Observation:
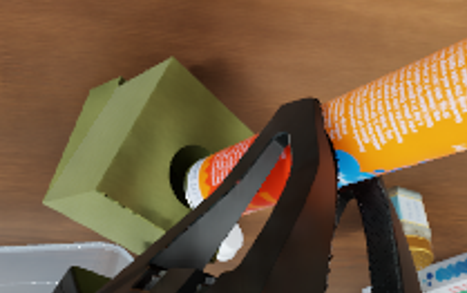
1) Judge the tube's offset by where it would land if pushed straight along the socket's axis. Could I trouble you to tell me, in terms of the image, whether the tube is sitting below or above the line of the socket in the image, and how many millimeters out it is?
Below, 6.9 mm
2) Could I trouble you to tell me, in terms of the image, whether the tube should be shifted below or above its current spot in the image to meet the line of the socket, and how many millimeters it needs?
Above, 6.9 mm
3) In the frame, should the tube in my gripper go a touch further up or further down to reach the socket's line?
up
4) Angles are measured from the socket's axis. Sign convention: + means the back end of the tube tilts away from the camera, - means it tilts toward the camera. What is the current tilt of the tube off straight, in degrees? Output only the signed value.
+1.5
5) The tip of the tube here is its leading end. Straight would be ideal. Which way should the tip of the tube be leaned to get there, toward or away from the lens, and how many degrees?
Away from the lens, 1.5°
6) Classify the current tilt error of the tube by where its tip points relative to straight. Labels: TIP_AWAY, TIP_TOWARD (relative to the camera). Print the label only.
TIP_TOWARD
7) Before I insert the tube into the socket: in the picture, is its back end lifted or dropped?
Lifted
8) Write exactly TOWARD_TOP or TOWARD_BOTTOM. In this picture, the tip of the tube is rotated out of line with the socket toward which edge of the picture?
TOWARD_BOTTOM
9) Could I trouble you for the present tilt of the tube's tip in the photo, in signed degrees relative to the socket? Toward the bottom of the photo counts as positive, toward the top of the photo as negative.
+7.3°
